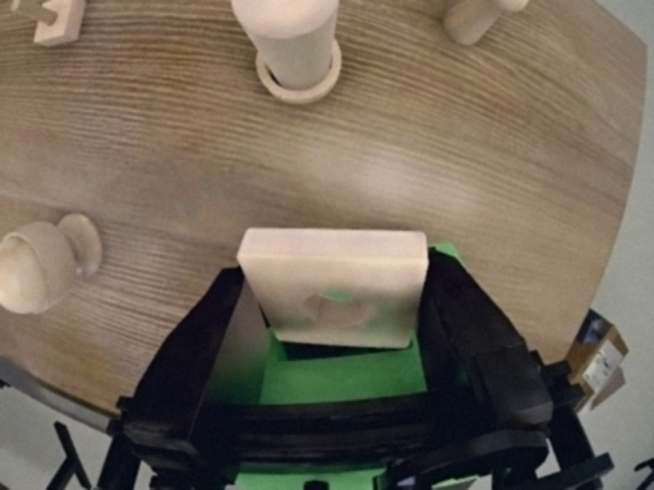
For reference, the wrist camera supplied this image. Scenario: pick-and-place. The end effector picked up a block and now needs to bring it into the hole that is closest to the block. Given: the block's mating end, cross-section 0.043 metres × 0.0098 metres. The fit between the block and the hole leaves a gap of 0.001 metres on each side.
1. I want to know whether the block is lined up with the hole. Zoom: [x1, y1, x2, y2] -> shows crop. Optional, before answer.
[230, 180, 450, 400]
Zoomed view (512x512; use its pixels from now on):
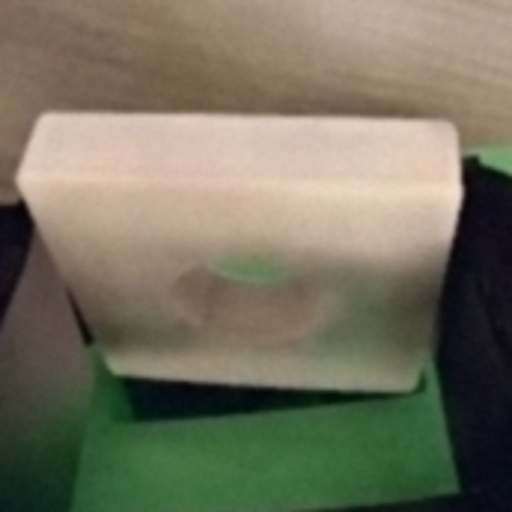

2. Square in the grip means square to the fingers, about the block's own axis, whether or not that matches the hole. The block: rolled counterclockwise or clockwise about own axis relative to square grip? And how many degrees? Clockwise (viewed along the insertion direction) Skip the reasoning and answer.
Clockwise, 10 degrees

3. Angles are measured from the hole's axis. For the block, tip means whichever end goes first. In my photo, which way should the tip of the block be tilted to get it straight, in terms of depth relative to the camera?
Toward the camera

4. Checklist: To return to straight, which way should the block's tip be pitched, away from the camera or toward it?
The tip should be pitched 16° toward the camera.

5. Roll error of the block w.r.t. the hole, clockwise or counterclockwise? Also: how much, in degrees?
Clockwise, 10 degrees

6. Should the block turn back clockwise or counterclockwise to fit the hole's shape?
counterclockwise

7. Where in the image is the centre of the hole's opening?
(265, 380)

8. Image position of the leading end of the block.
(263, 357)

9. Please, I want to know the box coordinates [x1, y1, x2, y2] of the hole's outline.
[108, 332, 428, 424]

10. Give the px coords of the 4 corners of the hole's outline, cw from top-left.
(114, 363), (412, 332), (428, 392), (108, 424)

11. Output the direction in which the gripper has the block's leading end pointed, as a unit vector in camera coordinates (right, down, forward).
[0.11, 0.66, 0.74]

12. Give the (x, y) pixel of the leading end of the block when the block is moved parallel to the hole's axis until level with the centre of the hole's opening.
(265, 378)

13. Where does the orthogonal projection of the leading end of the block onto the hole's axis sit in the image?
(263, 359)
